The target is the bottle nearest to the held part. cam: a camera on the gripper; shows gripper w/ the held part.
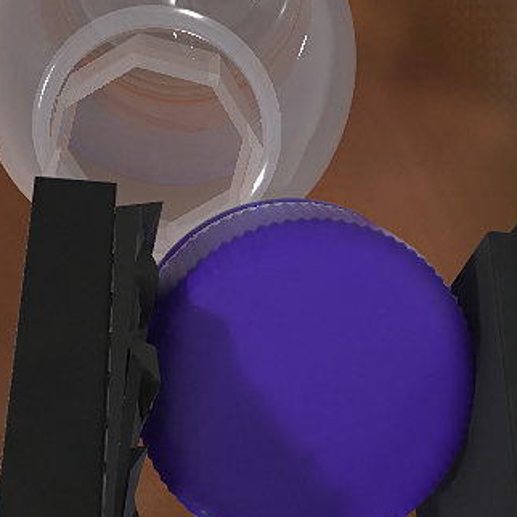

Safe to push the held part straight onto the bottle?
Not yet. Tilt the held part's rear end 6.2 deg left and 9.7 deg away from the camera, pivoting on its leading end. Move the held part 0.0130 m left and 0.0120 m towards the camera. Then guide it straight on.

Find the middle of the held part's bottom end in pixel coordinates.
(282, 348)

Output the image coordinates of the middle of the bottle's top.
(152, 164)

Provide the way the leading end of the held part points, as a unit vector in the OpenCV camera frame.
[-0.18, -0.21, 0.96]

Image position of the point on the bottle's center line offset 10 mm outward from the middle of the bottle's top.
(148, 190)

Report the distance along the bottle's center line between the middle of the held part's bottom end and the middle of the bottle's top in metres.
0.0245 m

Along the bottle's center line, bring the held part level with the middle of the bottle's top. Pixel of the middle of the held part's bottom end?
(269, 263)

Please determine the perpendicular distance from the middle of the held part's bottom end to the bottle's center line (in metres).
0.0177 m
